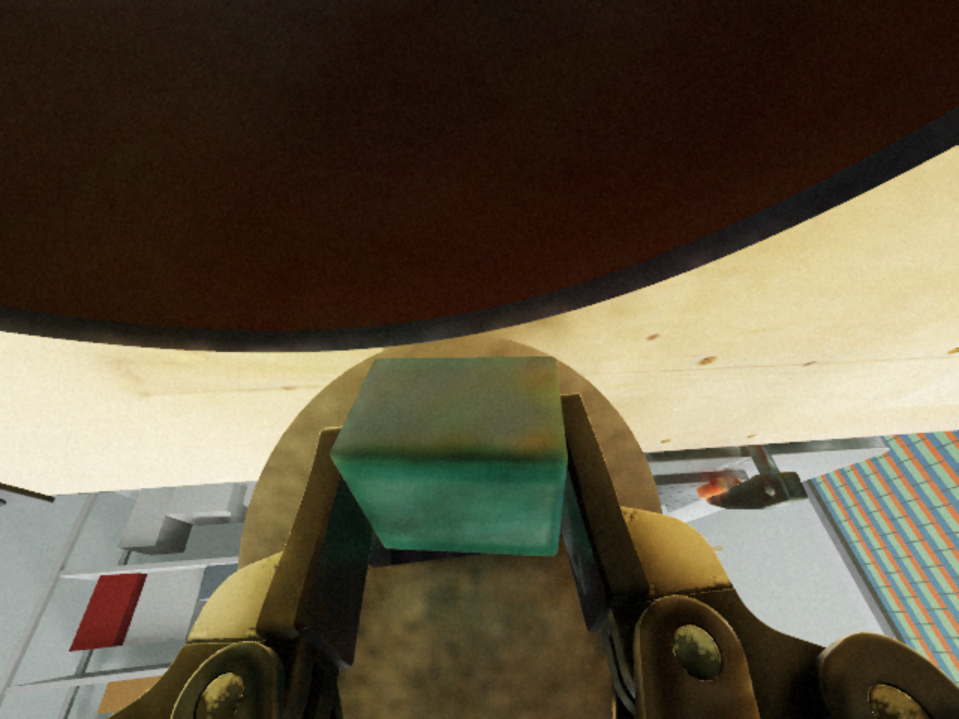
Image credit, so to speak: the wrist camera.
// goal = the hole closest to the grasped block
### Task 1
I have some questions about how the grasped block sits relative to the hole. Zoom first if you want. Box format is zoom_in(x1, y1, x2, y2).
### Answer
zoom_in(290, 360, 640, 710)
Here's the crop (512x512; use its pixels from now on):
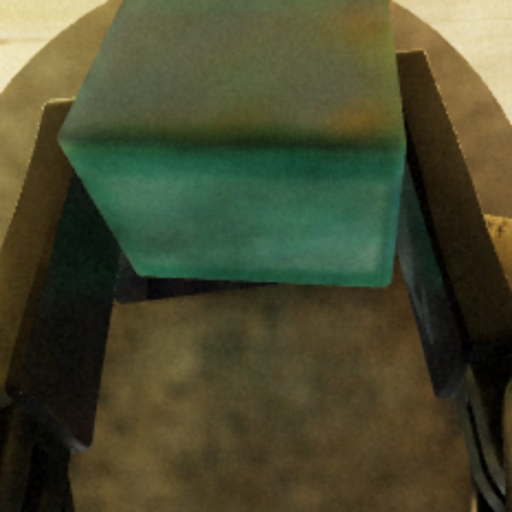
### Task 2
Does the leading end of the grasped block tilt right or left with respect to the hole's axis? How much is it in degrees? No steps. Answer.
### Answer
2° right
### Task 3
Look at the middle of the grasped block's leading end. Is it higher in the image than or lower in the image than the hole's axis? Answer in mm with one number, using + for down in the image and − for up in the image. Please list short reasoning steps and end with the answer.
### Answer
Leading end at (267, 206), hole at (233, 201)
Gap along the axis ≈ 10.7 mm
Pushed straight in, it lands at (271, 219)
Its miss has a component of 18.2 px down in the image
Scale that way ≈ 5.51 px/mm
Offset = 18.2 / 5.51 = 3.3 mm
Final answer: 3.3
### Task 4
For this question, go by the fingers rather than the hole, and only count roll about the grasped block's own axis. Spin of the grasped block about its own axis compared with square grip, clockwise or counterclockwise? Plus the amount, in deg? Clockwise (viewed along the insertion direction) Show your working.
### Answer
Across its leading end, its midline runs from (155, 203) to (385, 210)
Square in the fingers, that would run from (152, 219) to (382, 194)
So it's rolled about 9° clockwise
Final answer: 9° clockwise
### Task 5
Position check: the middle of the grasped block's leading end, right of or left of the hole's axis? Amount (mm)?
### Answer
7.4 mm right
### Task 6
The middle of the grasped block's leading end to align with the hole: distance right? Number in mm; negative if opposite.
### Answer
-7.4
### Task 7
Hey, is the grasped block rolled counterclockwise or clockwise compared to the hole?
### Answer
Clockwise
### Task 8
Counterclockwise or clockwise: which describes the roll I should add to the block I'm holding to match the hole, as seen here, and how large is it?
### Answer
Counterclockwise, 10°.
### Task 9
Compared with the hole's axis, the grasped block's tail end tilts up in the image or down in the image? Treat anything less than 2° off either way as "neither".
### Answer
Up
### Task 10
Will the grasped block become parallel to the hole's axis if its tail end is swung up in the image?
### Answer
No
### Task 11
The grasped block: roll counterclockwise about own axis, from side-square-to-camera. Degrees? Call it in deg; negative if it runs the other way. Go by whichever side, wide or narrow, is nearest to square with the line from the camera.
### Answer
-14
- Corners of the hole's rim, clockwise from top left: (122, 140), (333, 114), (361, 273), (114, 305)
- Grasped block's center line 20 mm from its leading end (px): (255, 137)
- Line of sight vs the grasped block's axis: 30°
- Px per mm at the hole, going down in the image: 5.4
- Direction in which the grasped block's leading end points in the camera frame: [0.08, 0.76, 0.64]
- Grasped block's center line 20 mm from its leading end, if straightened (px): (258, 174)
